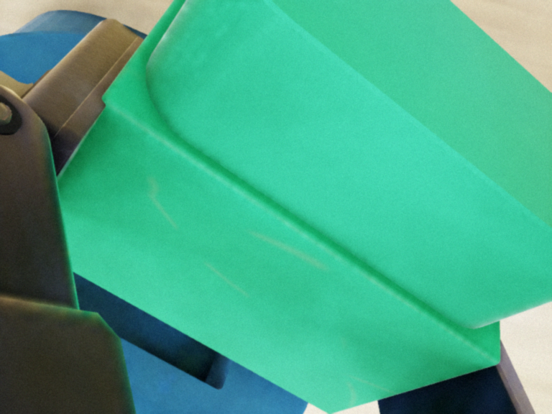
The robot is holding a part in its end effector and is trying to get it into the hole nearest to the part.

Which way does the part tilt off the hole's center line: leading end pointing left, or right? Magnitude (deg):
2 degrees left
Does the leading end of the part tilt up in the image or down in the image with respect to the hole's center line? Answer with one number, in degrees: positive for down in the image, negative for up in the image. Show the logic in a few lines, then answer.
Leading end at [217, 264]
50 mm back along its center line: [413, 115]
If it were straight, that would be at [408, 152]
The difference has a component of 43.0 px up in the image
At about 7.15 px/mm, that's 43.0 / 7.15 = 6.0 mm
Its back end leans asin(6.0 / 50) = 7° that way, so its leading end points down in the image
Answer: +7
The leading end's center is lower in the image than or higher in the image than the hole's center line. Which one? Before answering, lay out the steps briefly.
Leading end at [217, 264], hole at [126, 252]
Gap along the axis ≈ 26.3 mm
Pushed straight in, it lands at [164, 295]
Its miss has a component of 36.2 px down in the image
Scale that way ≈ 4.38 px/mm
Offset = 36.2 / 4.38 = 8.3 mm
Answer: Lower
